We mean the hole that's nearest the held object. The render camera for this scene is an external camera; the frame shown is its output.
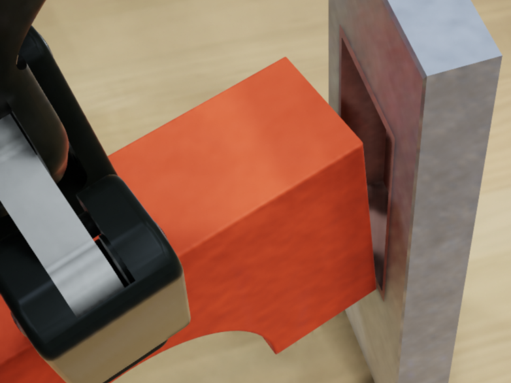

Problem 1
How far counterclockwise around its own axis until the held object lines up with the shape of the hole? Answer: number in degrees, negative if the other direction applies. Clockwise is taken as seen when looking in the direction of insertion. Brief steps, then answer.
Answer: Across its leading end, its midline runs from [298, 137] to [371, 222]
Matched to the hole, that would run from [298, 136] to [371, 223]
So it's rolled about 1° counterclockwise
Answer: -1

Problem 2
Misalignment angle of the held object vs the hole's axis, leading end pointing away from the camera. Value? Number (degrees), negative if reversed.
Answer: 5

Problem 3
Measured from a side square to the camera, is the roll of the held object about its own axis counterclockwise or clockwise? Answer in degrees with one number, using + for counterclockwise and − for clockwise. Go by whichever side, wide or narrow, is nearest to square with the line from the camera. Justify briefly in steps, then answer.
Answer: Across its leading end, its midline runs from [298, 137] to [371, 222]
Square to the camera, that would run from [300, 123] to [367, 234]
So it's rolled about 31° counterclockwise
Answer: 31

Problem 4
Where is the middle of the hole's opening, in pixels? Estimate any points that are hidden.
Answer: [362, 171]

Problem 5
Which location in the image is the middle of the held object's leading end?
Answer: [333, 179]

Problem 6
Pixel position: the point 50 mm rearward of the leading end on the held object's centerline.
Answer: [179, 273]

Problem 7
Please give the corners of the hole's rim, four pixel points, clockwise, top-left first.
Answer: [341, 36], [391, 141], [382, 291], [339, 194]

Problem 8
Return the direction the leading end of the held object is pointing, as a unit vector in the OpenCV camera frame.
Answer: [0.80, -0.49, 0.35]

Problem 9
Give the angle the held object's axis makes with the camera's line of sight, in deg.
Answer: 74°

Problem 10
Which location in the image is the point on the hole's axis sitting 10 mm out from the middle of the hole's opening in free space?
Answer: [329, 180]

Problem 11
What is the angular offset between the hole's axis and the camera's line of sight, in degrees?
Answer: 77°

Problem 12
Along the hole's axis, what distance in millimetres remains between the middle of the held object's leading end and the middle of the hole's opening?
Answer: 8.8 mm

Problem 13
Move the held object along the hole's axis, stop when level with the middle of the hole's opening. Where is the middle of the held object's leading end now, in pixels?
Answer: [363, 170]
